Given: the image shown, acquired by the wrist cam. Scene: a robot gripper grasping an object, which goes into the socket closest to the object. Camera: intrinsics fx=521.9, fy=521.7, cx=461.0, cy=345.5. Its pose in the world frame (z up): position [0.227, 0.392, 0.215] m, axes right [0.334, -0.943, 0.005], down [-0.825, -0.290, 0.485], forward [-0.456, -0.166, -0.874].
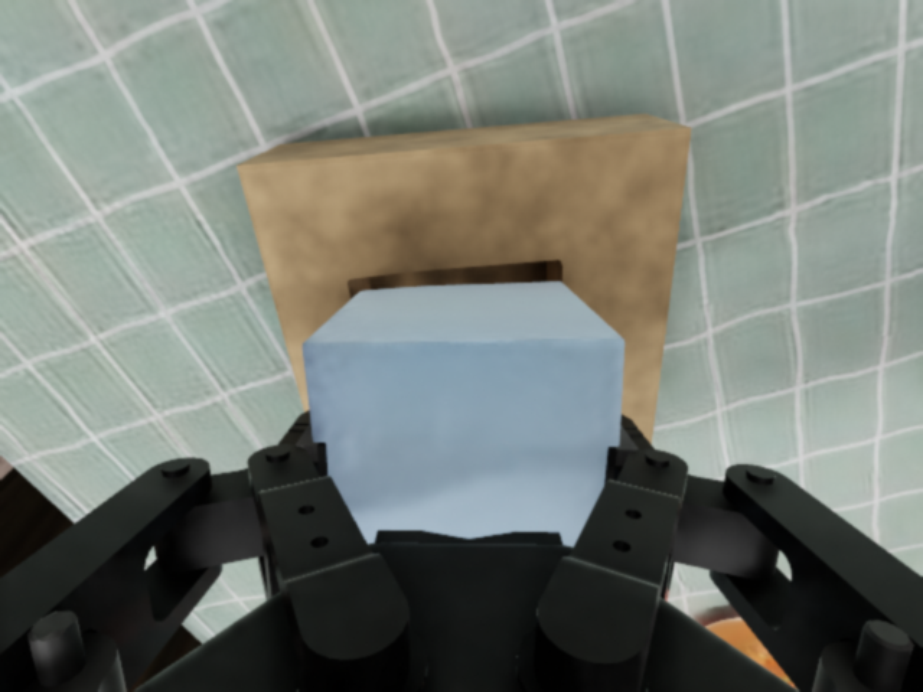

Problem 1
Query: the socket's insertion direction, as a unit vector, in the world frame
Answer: [0.00, 0.00, -1.00]
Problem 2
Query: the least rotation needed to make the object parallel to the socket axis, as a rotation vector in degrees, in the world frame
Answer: [5, -13, 0]
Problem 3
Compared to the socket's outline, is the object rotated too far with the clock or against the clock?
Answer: with
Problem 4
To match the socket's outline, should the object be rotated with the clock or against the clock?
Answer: against
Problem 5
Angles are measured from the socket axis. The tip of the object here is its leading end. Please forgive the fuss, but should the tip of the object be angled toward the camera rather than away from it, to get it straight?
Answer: Yes
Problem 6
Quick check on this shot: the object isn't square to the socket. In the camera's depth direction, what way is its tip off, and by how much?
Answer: Away from the camera, 14°
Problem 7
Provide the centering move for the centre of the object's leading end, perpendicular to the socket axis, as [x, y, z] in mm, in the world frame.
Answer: [0.3, 0.2, 0.0]
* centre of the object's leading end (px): (463,384)
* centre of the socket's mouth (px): (462,364)
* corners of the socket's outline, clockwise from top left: (346,276), (562,259), (559,437), (380,448)
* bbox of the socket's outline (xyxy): [346, 259, 562, 448]
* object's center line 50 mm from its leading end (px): (464,447)
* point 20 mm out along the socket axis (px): (463,394)
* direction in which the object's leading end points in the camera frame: [0.00, -0.27, 0.96]
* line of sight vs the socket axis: 31°
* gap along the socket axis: 13 mm
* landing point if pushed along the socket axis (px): (462,365)
